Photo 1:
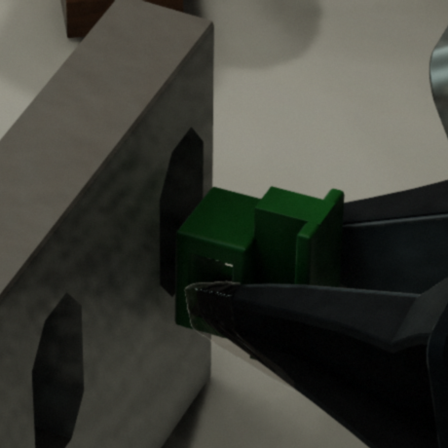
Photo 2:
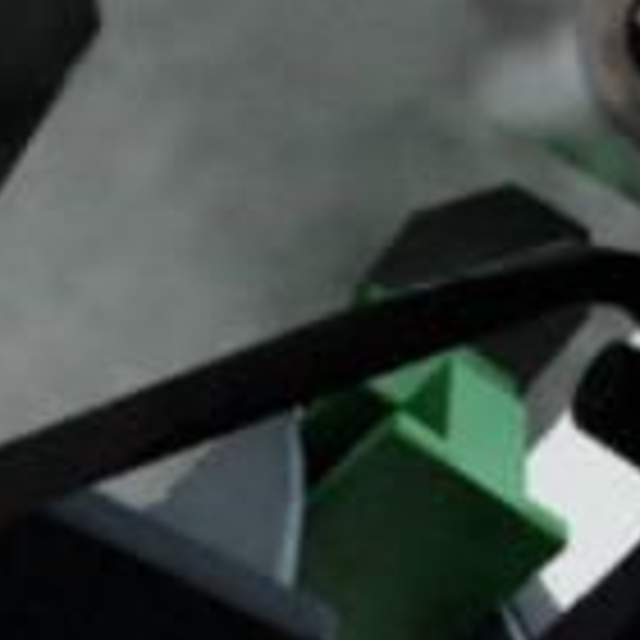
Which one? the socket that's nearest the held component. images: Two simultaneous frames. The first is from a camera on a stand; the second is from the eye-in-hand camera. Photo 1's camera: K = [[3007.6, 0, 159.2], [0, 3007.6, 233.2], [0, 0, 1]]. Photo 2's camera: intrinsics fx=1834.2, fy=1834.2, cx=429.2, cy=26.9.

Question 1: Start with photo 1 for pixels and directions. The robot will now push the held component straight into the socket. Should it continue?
Not yet. Tilt the held component's back end 3° toward the bottom of the picture, pivoting on its leading end. Shift the held component 8.7 mm toward the top of the picture and 4.1 mm toward the viewer. Then push it straight in.
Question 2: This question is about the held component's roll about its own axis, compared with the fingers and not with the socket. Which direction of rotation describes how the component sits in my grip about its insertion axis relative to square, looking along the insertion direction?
Clockwise
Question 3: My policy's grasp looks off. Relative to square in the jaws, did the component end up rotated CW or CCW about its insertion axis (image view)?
CW
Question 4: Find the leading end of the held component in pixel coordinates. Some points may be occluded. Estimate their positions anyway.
(192, 255)
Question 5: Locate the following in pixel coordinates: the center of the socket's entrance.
(181, 213)
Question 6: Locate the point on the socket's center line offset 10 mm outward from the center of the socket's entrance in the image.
(219, 225)
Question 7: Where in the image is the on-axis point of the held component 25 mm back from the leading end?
(289, 281)
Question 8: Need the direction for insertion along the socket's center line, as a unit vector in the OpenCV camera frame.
[-0.90, -0.29, 0.33]
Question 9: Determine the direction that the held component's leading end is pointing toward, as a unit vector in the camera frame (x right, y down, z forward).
[-0.91, -0.24, 0.33]
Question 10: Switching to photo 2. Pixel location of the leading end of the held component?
(371, 403)
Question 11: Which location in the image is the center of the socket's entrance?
(440, 342)
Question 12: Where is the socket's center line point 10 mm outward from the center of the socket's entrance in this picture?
(431, 397)
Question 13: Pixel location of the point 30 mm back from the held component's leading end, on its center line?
(347, 592)
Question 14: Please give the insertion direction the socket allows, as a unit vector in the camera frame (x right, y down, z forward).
[0.10, -0.45, 0.89]
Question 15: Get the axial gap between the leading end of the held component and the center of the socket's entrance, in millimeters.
4.3 mm
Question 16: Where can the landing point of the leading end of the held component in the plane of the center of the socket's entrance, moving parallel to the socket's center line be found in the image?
(375, 380)
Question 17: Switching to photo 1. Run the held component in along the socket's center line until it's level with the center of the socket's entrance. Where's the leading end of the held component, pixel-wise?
(175, 249)
